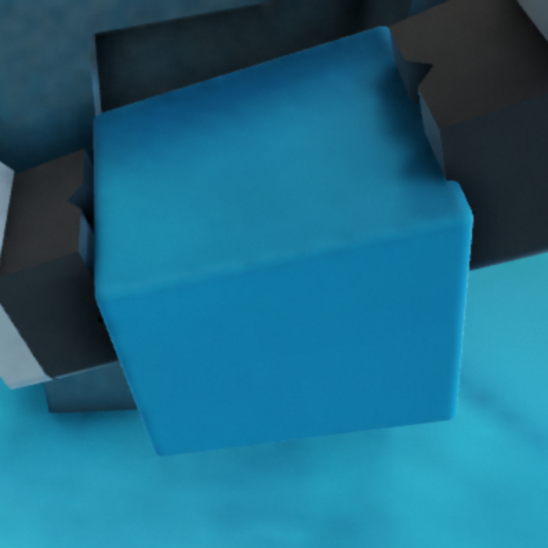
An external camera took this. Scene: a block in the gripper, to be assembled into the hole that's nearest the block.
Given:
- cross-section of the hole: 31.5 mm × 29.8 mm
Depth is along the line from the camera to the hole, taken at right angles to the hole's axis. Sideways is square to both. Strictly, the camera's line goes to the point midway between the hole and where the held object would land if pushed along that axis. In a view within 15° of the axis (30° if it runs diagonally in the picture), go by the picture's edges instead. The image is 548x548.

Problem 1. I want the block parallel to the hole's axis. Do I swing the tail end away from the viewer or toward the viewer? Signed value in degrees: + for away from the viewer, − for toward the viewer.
1

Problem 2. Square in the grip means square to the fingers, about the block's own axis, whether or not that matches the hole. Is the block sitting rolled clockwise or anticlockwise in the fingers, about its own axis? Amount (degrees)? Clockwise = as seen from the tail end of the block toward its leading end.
7° clockwise

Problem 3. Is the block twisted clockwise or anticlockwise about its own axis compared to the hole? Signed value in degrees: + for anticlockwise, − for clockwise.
10

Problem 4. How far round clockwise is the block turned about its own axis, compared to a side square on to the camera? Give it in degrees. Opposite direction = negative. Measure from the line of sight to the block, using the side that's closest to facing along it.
1

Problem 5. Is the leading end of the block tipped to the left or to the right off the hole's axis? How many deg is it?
0°

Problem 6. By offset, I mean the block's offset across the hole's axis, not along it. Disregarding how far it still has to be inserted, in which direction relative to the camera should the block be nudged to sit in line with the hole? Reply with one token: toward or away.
toward

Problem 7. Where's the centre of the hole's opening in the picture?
[235, 129]

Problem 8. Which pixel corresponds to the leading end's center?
[246, 172]

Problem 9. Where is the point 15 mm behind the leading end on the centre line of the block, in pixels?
[263, 262]

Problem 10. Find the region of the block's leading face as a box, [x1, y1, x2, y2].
[91, 19, 390, 281]

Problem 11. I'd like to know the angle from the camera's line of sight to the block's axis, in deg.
38

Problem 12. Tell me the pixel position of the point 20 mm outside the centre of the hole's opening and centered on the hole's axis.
[256, 246]

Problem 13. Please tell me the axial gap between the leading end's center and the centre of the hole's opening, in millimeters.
5.7

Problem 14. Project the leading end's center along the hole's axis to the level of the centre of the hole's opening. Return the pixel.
[241, 142]
